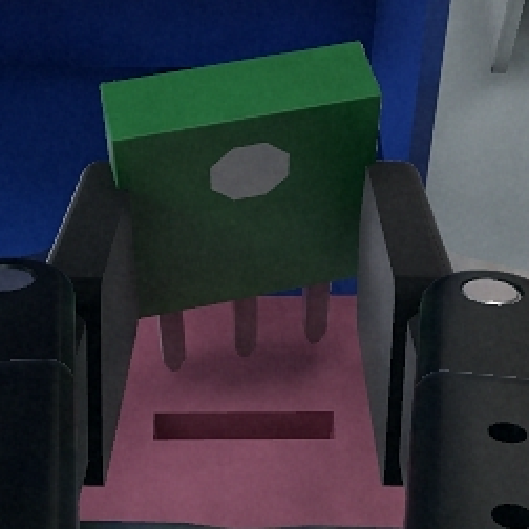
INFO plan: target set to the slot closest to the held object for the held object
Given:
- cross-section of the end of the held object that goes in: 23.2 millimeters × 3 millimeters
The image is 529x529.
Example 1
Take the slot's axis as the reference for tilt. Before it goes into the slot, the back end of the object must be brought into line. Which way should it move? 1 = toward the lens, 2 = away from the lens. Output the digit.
1
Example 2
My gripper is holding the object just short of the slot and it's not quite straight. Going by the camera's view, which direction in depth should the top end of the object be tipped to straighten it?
Toward the camera
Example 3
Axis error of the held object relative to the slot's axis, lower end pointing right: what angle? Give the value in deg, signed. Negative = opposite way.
1
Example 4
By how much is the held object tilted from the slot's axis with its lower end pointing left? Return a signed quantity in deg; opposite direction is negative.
-1
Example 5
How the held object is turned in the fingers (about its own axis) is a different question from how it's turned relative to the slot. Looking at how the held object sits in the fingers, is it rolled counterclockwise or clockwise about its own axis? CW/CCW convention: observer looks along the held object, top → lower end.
counterclockwise
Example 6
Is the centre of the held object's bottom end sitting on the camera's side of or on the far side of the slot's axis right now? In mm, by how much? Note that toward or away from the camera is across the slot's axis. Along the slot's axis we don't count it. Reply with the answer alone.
far side, 10 mm
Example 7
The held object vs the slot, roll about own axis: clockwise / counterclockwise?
counterclockwise
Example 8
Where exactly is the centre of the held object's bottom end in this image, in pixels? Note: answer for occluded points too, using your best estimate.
(244, 354)
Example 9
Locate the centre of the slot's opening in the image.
(244, 425)
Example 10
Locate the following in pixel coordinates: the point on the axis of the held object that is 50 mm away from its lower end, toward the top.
(240, 113)
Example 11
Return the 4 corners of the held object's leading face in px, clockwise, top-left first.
(167, 363), (317, 333), (321, 344), (170, 374)
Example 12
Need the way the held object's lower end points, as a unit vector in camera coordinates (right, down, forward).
[0.01, 0.69, 0.73]
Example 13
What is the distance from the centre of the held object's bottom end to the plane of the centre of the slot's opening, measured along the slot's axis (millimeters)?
3 mm
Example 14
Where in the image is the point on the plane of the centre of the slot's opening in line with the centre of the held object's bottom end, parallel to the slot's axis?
(244, 363)
